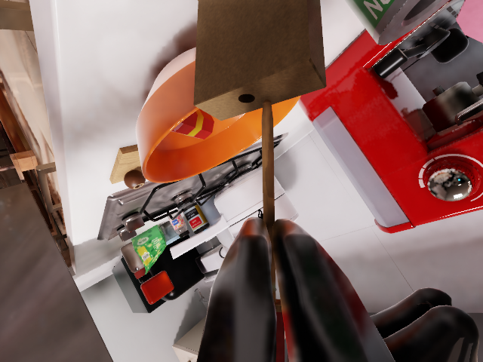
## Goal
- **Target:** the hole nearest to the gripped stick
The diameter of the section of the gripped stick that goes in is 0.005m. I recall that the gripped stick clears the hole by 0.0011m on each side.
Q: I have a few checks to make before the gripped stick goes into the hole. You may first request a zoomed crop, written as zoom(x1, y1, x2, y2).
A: zoom(220, 90, 320, 190)
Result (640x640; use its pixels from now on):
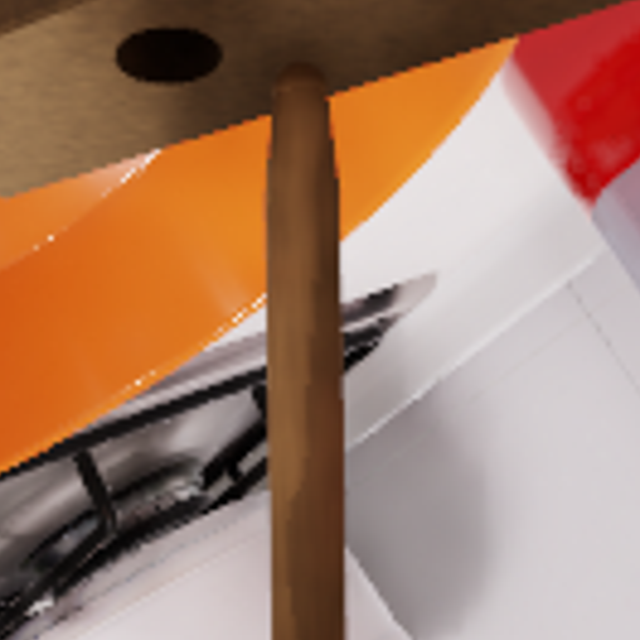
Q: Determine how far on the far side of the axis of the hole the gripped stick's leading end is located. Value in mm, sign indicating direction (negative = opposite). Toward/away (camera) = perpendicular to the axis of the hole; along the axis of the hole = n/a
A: -0.6
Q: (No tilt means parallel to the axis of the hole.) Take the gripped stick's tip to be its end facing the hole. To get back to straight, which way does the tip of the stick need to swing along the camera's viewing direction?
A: Away from the camera
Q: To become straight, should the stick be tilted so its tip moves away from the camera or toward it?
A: It should be tilted so its tip moves away from the camera.
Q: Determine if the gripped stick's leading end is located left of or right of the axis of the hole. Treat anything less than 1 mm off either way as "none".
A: Right
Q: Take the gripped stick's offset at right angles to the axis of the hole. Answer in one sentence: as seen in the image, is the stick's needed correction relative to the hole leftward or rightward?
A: Its needed correction is leftward.
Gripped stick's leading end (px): [299, 61]
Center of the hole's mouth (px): [168, 56]
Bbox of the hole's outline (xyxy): [114, 26, 222, 84]
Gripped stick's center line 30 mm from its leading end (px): [307, 520]
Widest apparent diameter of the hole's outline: 108 px
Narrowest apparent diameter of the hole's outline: 58 px
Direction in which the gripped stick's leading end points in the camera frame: [-0.02, -1.00, -0.08]
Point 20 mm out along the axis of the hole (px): [168, 343]
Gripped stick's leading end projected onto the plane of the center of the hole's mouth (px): [299, 46]
